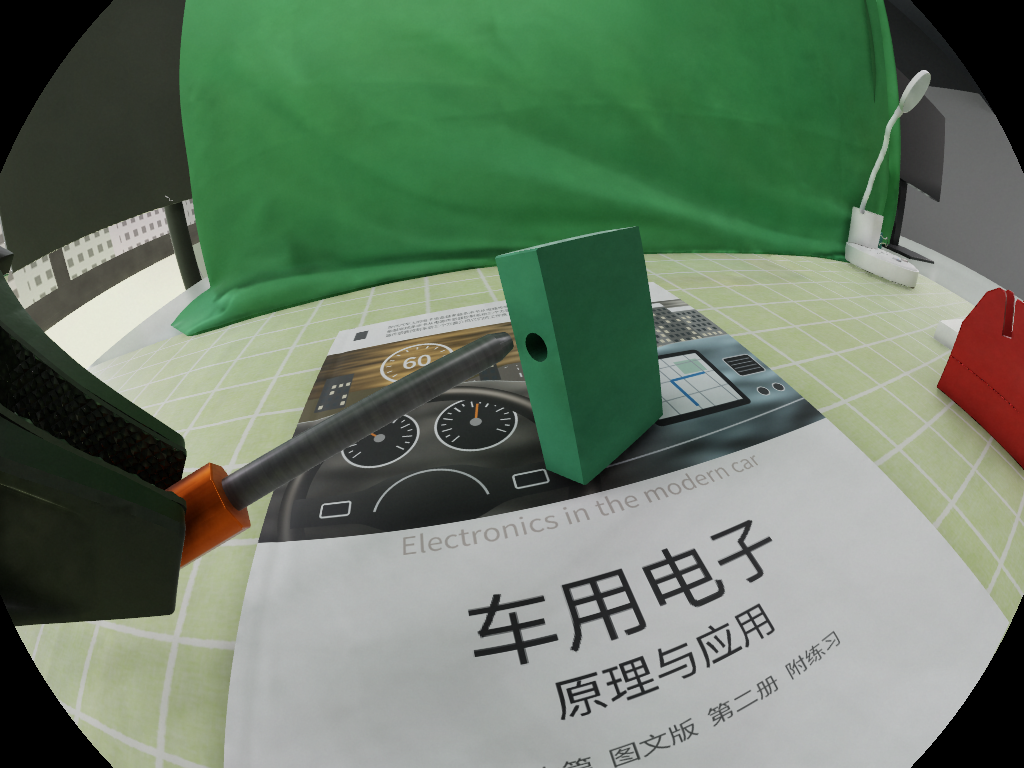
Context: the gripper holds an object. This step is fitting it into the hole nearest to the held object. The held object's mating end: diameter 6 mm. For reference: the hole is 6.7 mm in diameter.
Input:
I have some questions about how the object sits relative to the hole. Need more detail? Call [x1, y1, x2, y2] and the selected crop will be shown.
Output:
[380, 260, 590, 470]
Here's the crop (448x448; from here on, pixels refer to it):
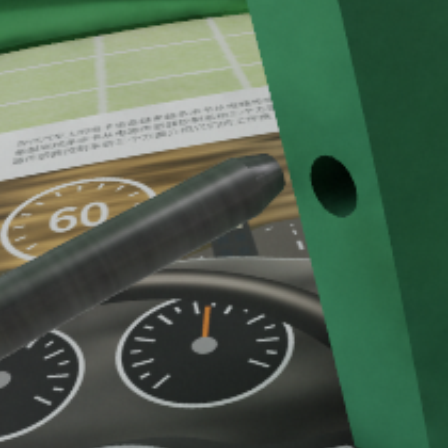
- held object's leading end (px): [271, 172]
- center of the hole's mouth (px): [333, 186]
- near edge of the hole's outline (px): [352, 178]
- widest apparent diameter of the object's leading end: 50 px
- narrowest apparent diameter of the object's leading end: 26 px
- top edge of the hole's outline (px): [319, 156]
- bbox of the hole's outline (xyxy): [310, 155, 357, 217]
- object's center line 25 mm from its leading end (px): [42, 294]
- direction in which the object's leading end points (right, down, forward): [0.76, -0.45, 0.47]
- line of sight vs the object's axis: 59 degrees
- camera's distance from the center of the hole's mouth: 8.3 cm
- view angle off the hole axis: 52 degrees
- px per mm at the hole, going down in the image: 9.8
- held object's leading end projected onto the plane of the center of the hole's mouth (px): [323, 149]
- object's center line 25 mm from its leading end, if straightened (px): [40, 280]
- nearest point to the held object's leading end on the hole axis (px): [282, 211]
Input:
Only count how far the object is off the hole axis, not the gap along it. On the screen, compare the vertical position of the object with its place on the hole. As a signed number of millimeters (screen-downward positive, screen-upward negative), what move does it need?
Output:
+3.9 mm
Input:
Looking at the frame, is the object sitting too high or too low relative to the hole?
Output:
Too high
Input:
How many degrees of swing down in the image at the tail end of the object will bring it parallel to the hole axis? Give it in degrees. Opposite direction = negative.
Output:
-3
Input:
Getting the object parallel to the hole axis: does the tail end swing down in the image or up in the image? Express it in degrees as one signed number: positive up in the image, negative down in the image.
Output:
3
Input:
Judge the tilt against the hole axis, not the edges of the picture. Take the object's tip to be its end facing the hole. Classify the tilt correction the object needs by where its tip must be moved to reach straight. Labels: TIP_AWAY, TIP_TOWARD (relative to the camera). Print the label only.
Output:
TIP_AWAY
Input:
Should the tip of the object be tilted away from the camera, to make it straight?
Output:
Yes
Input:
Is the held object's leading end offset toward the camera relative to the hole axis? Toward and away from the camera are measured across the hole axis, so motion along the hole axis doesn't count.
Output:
yes
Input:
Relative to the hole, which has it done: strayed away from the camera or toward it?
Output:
toward
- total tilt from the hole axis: 5 degrees
